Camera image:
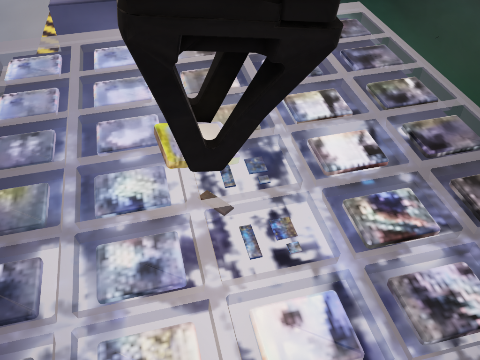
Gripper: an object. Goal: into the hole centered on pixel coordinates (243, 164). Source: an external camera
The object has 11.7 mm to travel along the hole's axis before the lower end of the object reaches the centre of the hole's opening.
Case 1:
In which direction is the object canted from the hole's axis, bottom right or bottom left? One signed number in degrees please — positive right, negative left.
-13

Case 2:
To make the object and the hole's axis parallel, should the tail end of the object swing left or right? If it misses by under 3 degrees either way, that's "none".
left

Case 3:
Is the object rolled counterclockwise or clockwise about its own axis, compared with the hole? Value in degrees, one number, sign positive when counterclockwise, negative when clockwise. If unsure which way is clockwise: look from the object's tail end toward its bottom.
7

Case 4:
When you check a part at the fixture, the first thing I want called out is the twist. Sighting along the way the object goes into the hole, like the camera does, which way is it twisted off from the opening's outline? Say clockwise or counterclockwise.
counterclockwise
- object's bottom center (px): [195, 148]
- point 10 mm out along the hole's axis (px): [242, 147]
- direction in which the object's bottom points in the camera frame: [-0.22, 0.75, 0.63]
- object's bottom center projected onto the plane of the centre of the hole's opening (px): [197, 168]
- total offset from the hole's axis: 21.1 mm
